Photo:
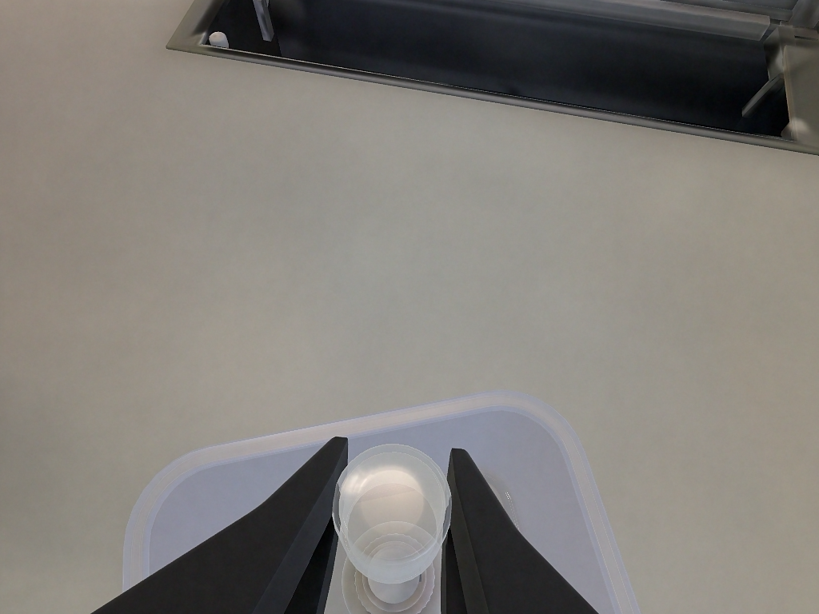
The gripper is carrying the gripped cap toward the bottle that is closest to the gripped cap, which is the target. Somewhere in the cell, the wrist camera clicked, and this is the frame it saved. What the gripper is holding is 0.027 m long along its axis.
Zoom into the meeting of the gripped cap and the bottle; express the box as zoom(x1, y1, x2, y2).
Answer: zoom(310, 424, 500, 614)
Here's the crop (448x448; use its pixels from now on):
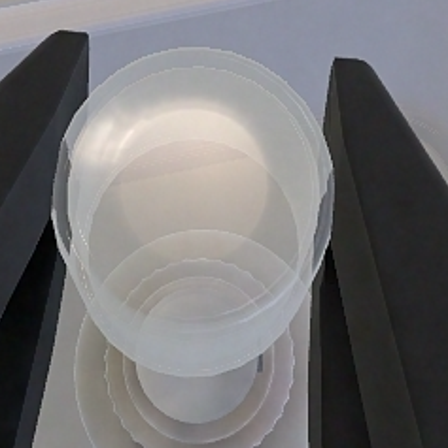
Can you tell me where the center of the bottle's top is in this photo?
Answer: [196, 353]
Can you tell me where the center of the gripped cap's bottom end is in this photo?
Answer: [193, 247]
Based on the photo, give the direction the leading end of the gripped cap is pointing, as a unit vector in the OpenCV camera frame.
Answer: [-0.03, 0.52, 0.85]
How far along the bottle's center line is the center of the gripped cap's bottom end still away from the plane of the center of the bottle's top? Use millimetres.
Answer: Hard to tell from nearly end-on: about 21 to 39 mm. A side view would help.
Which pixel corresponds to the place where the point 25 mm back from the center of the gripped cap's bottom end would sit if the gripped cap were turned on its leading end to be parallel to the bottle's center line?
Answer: [187, 212]
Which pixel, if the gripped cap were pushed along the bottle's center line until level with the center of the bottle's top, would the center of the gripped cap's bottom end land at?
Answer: [198, 275]
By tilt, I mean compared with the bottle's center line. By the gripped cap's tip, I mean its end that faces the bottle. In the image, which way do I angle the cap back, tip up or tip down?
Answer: Tip up
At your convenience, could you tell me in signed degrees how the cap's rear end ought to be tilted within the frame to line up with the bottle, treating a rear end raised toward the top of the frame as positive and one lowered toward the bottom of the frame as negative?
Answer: -4°
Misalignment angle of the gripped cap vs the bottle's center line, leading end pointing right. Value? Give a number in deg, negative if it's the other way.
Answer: -1
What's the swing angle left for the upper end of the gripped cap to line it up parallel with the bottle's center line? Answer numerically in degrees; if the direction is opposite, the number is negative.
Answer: 1
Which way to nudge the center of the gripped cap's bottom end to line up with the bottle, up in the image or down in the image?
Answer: Down
